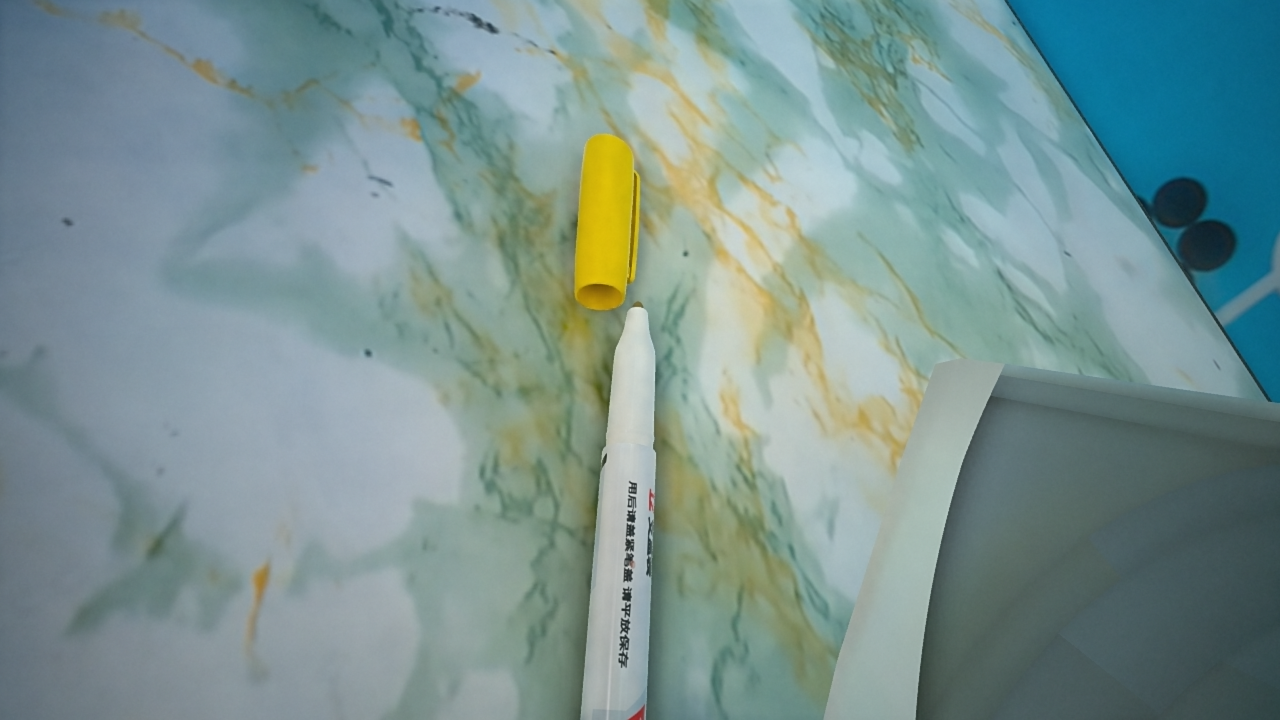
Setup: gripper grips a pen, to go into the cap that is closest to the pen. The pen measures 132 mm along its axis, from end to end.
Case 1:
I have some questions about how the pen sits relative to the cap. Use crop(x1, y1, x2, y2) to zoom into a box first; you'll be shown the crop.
crop(500, 260, 700, 460)
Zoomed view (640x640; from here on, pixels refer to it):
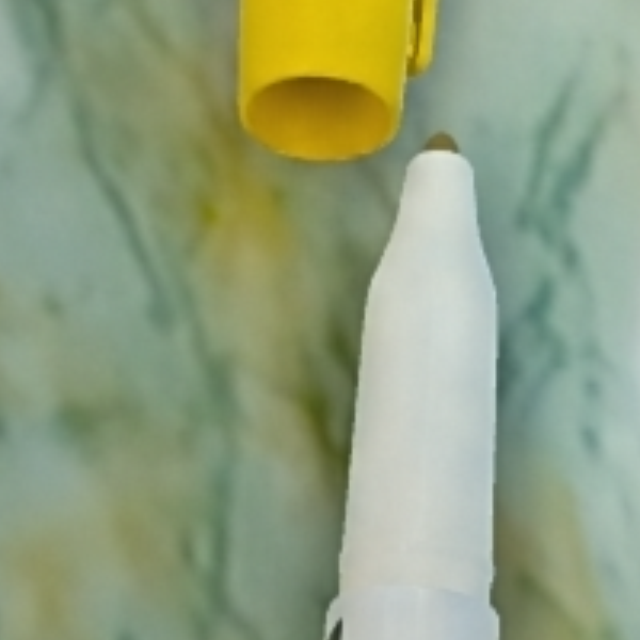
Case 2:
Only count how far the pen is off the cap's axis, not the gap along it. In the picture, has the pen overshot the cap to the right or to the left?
It has overshot to the right.
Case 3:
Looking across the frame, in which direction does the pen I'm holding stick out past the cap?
To the right.
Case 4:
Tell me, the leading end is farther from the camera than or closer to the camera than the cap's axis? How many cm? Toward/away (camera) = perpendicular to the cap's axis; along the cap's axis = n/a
closer, 0.23 cm
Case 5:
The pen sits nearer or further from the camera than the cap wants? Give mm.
Nearer, 2.3 mm.
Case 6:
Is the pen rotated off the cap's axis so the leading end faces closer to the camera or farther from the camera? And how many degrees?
closer, 3 deg
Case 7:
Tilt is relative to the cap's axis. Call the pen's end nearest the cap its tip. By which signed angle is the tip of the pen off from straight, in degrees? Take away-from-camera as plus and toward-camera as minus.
-3°
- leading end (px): [442, 133]
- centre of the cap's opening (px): [319, 118]
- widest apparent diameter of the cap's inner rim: 142 px
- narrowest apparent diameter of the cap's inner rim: 80 px
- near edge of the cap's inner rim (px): [319, 77]
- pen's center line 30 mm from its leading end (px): [416, 571]
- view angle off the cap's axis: 56 deg
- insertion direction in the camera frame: [0.03, -0.87, 0.50]
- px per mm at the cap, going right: 15.3
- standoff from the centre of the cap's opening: 0.23 cm
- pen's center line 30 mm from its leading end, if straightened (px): [428, 563]
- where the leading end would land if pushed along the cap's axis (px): [443, 104]
